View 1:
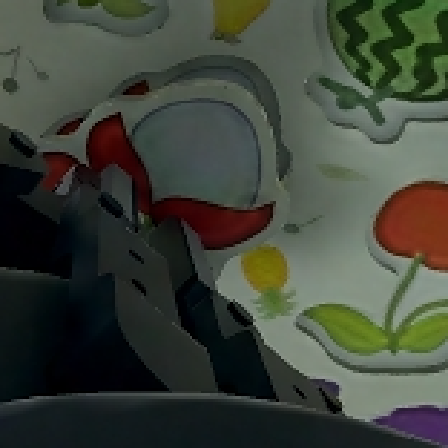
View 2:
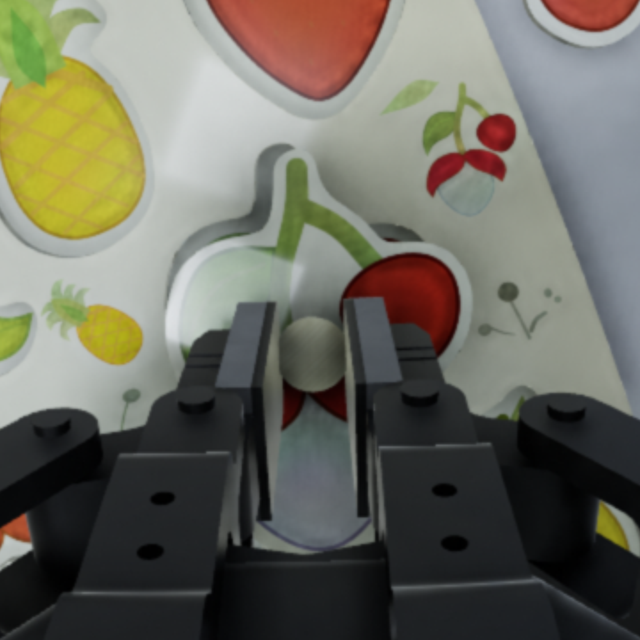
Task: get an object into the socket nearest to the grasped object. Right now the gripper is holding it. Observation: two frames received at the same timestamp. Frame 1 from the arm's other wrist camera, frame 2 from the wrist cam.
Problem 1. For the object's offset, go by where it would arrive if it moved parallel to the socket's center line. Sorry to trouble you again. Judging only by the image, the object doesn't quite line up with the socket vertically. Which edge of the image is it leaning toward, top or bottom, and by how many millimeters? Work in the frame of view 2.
Bottom, 0.8 mm
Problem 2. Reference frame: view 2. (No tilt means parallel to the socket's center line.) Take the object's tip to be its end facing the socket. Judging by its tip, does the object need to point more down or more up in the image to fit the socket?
up
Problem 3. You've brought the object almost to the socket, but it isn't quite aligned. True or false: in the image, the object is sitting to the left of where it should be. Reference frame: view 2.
False
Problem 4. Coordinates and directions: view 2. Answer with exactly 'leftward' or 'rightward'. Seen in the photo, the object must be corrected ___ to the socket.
leftward
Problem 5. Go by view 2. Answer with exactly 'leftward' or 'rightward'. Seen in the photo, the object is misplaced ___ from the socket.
rightward
